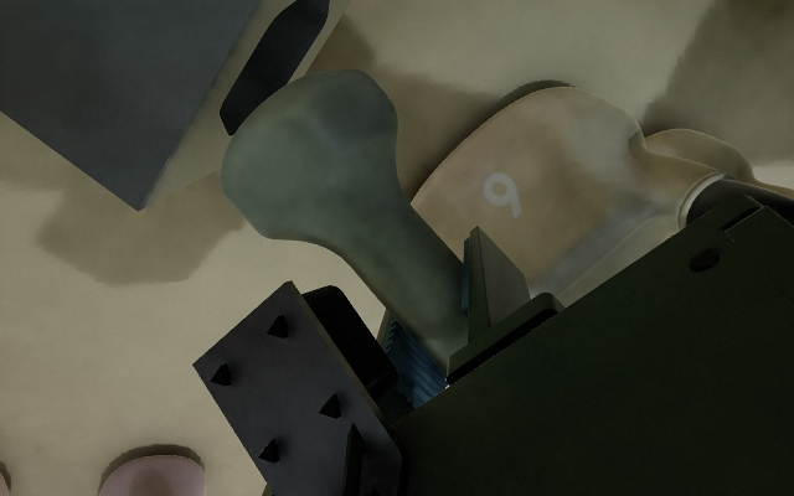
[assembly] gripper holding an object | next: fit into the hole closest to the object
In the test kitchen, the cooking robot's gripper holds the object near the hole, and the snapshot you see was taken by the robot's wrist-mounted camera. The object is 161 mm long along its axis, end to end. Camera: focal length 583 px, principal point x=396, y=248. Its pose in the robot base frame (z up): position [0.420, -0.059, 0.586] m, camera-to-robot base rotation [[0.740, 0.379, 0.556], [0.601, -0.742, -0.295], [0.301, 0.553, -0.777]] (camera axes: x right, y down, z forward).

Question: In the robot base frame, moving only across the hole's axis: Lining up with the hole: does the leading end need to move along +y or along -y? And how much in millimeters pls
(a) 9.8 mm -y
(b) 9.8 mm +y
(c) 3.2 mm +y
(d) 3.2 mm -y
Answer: b
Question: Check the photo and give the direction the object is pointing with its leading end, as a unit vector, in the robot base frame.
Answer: [-0.81, 0.18, -0.56]
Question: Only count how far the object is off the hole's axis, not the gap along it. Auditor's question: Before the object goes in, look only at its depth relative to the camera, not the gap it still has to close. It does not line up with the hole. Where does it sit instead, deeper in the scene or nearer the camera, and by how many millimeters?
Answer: Nearer the camera, 16.2 mm
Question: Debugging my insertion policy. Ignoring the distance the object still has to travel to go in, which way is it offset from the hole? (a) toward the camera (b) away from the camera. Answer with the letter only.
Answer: a
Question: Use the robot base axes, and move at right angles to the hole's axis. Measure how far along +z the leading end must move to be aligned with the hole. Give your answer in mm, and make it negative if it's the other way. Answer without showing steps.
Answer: -16.2
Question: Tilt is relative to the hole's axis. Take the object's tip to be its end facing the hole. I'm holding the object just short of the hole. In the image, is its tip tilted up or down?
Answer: Up
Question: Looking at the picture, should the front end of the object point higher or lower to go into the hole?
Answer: lower
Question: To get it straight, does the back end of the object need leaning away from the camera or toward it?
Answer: Away from the camera
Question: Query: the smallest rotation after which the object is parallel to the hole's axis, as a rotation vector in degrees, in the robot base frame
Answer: [-5, 5, 9]
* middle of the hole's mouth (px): x=278, y=61
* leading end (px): x=269, y=109
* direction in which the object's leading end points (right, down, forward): [-0.66, -0.75, -0.07]
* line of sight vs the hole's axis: 76°
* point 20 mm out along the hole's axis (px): x=328, y=100
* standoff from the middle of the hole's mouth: 10.2 mm
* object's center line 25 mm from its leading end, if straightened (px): x=336, y=161
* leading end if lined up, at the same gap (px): x=303, y=81
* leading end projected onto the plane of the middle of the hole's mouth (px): x=241, y=87
